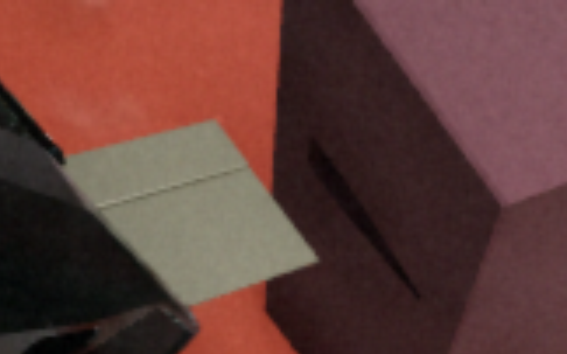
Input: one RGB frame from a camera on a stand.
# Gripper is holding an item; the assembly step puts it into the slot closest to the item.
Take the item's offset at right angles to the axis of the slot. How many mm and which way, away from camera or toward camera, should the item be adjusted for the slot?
3 mm away from the camera.

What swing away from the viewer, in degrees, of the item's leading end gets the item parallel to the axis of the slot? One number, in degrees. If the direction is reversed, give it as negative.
-1
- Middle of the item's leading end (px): [267, 192]
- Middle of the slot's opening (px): [365, 224]
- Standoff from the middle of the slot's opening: 12 mm
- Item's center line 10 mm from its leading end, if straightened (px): [188, 216]
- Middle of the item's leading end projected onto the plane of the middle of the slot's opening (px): [351, 165]
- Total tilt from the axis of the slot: 1 deg
